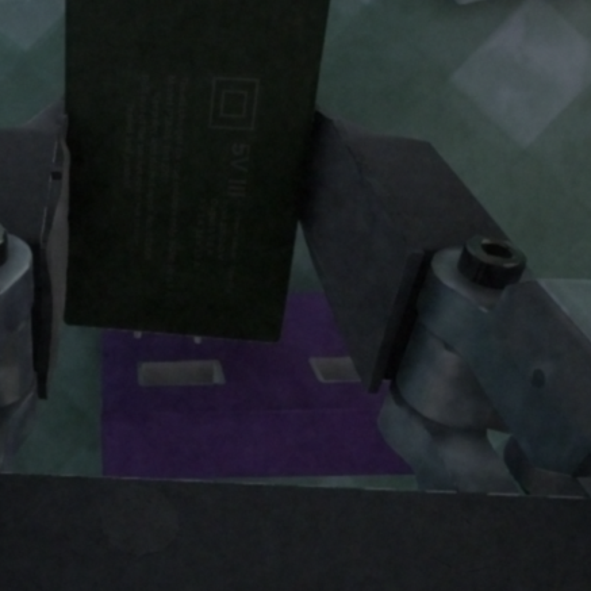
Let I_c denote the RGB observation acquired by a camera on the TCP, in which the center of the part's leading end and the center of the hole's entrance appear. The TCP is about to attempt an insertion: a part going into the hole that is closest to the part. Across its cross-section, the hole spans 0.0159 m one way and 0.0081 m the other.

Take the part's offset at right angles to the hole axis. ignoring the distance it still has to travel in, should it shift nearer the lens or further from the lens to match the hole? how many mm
nearer the lens, 2.6 mm
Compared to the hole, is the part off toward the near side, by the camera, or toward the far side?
Toward the far side, 2.6 mm.
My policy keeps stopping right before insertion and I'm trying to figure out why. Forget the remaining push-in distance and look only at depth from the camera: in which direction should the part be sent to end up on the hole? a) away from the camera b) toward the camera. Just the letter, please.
b
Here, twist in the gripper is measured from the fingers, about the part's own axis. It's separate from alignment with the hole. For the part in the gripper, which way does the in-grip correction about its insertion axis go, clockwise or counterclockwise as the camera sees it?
counterclockwise
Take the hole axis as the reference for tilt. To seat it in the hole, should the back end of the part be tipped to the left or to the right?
left
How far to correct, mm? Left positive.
-2.7 mm
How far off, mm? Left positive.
2.7 mm
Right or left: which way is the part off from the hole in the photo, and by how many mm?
Left, 2.7 mm
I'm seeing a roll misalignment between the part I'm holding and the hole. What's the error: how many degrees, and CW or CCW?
7° CW
